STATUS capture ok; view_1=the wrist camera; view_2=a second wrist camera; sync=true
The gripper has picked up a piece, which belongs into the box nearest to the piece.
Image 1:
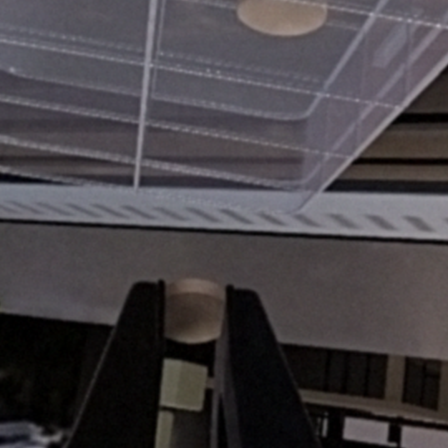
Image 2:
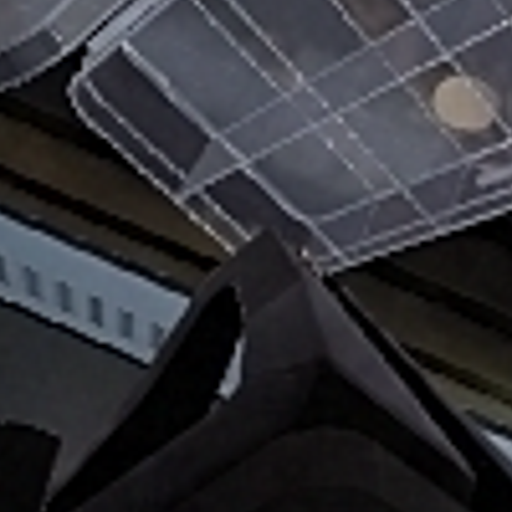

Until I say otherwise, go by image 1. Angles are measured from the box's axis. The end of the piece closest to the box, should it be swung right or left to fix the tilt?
It should be swung right.
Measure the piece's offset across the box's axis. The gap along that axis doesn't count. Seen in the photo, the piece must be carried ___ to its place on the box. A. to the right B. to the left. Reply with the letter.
A
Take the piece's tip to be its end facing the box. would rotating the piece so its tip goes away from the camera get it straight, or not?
no
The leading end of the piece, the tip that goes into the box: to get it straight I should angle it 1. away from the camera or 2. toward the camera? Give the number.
2
